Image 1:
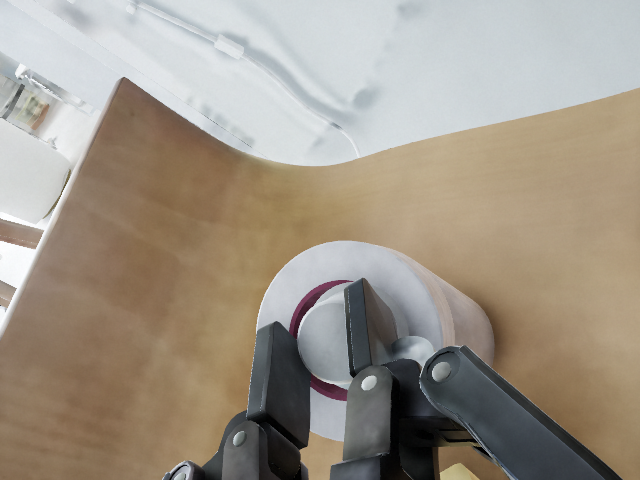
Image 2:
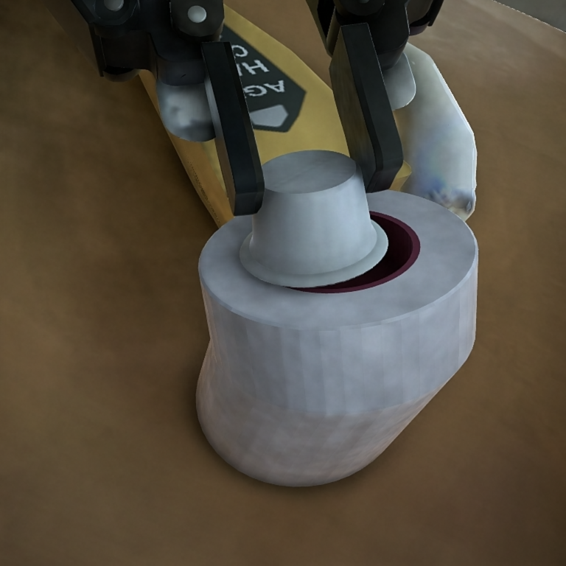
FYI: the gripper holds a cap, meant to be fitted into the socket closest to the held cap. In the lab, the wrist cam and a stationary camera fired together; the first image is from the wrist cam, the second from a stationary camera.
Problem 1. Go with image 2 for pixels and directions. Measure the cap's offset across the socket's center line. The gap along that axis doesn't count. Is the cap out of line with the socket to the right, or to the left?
left
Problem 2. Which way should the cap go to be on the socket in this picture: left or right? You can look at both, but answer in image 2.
right
